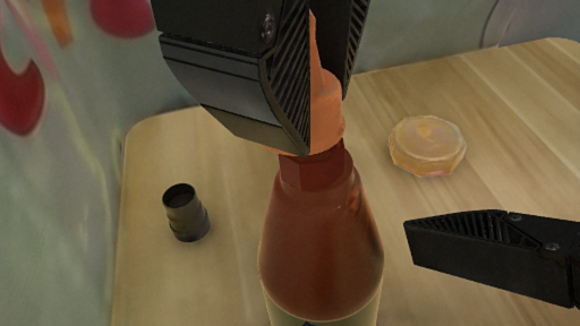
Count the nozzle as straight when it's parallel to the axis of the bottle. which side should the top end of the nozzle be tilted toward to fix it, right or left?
left

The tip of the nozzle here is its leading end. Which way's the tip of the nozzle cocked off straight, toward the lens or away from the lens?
Toward

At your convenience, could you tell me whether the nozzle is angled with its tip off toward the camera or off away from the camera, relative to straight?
Toward

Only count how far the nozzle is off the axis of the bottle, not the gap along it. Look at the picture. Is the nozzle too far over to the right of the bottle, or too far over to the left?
left

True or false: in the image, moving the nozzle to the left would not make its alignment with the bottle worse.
False

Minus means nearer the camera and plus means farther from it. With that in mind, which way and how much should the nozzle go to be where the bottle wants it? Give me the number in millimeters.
-2 mm

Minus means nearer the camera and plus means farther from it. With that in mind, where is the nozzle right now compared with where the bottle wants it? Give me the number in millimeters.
+2 mm

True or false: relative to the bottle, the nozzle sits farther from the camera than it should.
True
